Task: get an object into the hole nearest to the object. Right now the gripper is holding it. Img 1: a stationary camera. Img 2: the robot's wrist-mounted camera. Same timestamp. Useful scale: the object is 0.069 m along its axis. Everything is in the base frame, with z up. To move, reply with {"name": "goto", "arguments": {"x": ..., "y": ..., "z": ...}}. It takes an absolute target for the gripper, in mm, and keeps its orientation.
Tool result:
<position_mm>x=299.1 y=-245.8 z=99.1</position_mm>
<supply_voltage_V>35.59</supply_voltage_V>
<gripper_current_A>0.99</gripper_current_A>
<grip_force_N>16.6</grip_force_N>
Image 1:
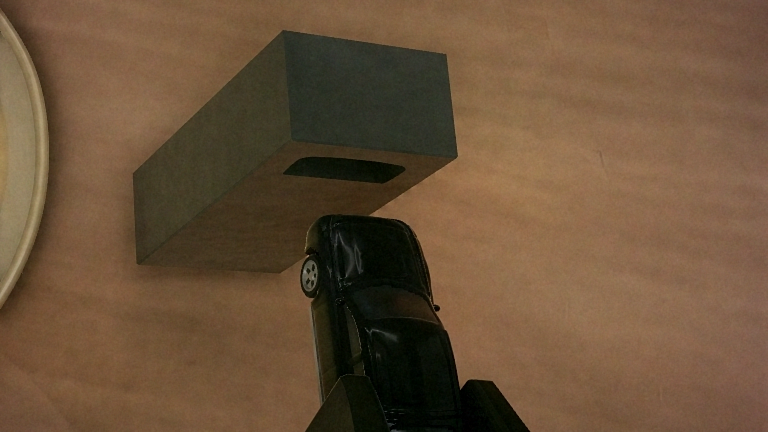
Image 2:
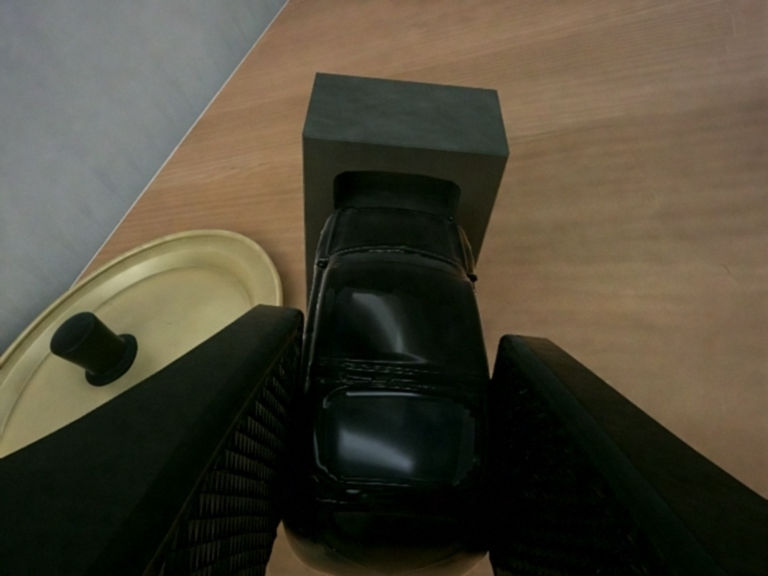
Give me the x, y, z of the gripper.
x=299.1 y=-245.8 z=99.1

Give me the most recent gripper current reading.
0.99 A
